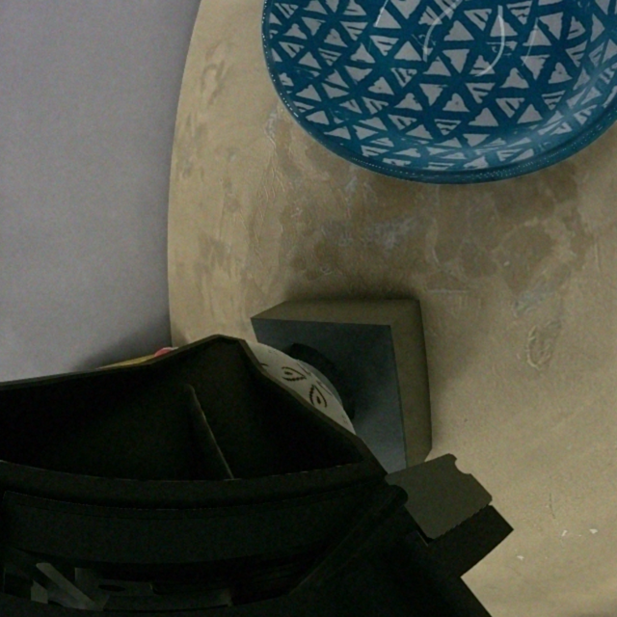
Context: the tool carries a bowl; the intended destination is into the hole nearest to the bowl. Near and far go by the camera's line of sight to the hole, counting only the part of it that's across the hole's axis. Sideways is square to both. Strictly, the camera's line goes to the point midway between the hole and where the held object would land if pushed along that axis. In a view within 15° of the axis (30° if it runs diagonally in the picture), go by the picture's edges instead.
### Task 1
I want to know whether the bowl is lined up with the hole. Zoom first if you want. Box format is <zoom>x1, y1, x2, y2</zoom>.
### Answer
<zoom>240, 300, 410, 470</zoom>
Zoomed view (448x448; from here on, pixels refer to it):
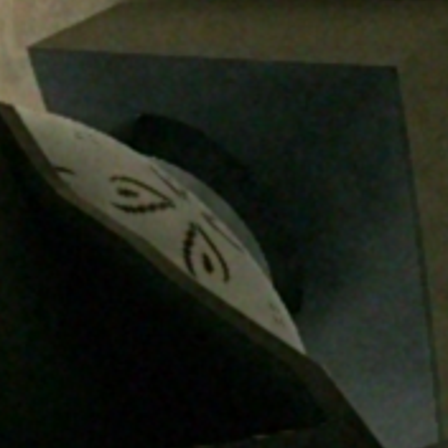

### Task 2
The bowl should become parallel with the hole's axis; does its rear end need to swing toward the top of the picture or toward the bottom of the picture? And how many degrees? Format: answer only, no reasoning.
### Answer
5° up

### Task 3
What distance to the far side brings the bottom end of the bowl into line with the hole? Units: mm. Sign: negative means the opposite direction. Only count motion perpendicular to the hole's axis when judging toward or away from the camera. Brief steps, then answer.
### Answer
Leading end at (175, 251), hole at (191, 235)
Gap along the axis ≈ 10.3 mm
Pushed straight in, it lands at (206, 226)
Its miss has a component of 17.4 px to the near side
Scale that way ≈ 2.53 px/mm
Offset = 17.4 / 2.53 = 6.9 mm
=> 6.9

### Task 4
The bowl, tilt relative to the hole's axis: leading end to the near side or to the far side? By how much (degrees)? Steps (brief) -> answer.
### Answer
Leading end at (175, 251)
10 mm back along its center line: (145, 278)
If it were straight, that would be at (141, 276)
The difference has a component of 1.2 px to the near side
At about 2.37 px/mm, that's 1.2 / 2.37 = 0.5 mm
Its rear end leans asin(0.5 / 10) = 3° that way, so its leading end points to the far side
=> 3° to the far side
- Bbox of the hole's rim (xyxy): [98, 115, 302, 341]
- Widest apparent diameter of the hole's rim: 267 px
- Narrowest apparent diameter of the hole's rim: 149 px
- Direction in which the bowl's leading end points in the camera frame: [0.59, -0.39, 0.71]
